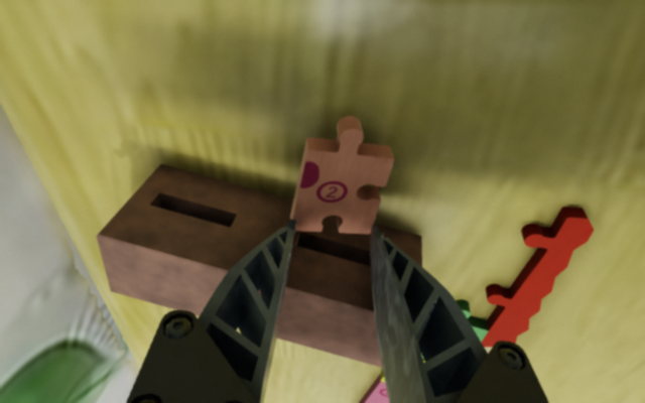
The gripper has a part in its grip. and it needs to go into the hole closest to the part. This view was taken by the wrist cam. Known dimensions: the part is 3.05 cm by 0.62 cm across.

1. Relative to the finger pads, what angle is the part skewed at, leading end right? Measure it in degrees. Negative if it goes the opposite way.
-4

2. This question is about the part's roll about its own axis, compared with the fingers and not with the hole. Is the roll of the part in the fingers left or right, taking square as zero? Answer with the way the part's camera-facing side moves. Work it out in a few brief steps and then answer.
Across its leading end, its midline runs from (289, 224) to (368, 228)
Square in the fingers, that would run from (290, 219) to (369, 232)
So it's rolled about 8° right
Answer: Right

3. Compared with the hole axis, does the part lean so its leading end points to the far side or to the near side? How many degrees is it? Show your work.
If it were straight, the part would be seen about 46° from end-on
It's seen about 41° from end-on
Its tail end leans 46 - 41 = 5° to the near side, so its leading end points to the far side
Answer: 5° to the far side

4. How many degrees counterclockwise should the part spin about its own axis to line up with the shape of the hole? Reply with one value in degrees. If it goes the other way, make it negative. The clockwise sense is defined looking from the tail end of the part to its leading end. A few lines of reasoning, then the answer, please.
Across its leading end, its midline runs from (289, 224) to (368, 228)
Matched to the hole, that would run from (291, 215) to (368, 237)
So it's rolled about 17° counterclockwise
Answer: -17

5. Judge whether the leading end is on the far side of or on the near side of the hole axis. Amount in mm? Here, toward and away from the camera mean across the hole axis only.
2.2 mm to the far side

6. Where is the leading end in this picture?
(330, 226)

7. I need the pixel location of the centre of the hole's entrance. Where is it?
(337, 249)

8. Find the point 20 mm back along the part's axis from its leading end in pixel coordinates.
(342, 189)

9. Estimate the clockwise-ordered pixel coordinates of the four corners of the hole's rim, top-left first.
(299, 231), (377, 253), (376, 267), (295, 245)

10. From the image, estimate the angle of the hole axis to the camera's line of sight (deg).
43

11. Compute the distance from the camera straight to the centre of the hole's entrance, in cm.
15.2 cm

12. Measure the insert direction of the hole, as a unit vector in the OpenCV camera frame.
[-0.20, 0.73, 0.65]

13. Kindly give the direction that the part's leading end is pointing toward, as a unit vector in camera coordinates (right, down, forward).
[-0.19, 0.67, 0.72]

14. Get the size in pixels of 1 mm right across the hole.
2.6

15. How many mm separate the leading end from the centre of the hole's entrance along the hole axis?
8.6 mm

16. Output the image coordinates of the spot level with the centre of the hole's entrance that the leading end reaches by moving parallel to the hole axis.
(325, 241)

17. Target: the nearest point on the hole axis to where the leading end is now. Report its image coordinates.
(342, 234)
